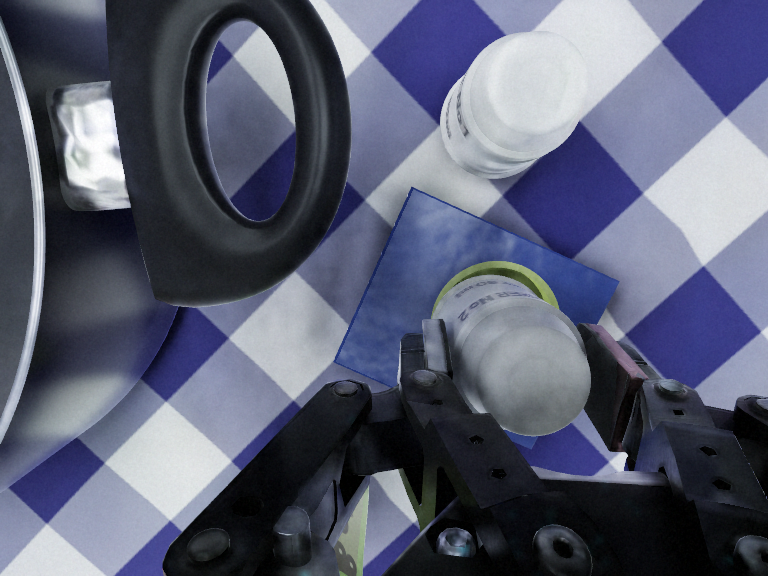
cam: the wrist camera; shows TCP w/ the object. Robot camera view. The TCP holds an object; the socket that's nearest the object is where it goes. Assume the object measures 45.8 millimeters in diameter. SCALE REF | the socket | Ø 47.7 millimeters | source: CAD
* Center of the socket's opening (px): [495, 325]
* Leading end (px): [489, 334]
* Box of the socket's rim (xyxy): [437, 268, 553, 380]
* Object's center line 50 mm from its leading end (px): [518, 364]
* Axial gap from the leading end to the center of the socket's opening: 15 mm
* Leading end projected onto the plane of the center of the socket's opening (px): [483, 325]
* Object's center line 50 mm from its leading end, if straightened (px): [518, 375]
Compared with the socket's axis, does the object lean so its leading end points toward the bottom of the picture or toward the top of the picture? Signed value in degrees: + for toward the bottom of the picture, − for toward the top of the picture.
3
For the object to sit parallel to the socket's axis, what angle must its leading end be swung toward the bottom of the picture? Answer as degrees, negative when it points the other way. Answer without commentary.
-3
